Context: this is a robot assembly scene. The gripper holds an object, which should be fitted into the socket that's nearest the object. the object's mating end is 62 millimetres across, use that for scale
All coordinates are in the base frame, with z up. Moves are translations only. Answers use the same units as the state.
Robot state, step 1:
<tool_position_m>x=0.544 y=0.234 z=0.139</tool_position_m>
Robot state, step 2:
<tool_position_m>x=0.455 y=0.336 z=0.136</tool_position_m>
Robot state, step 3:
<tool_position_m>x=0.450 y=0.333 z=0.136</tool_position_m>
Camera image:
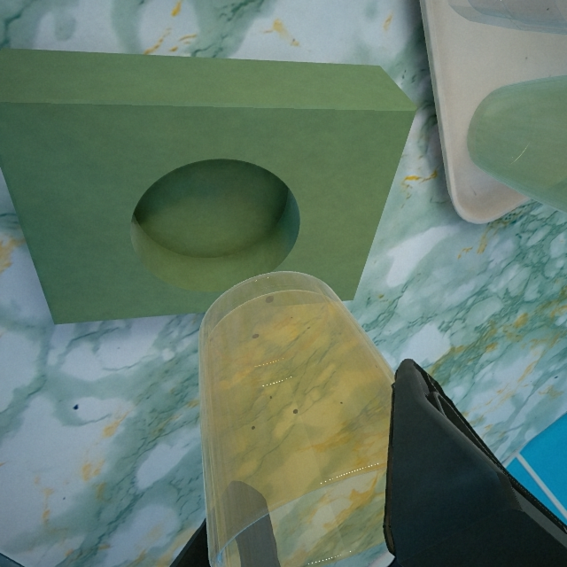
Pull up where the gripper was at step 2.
x=0.455 y=0.336 z=0.136
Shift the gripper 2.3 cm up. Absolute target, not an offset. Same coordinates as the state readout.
x=0.450 y=0.333 z=0.159
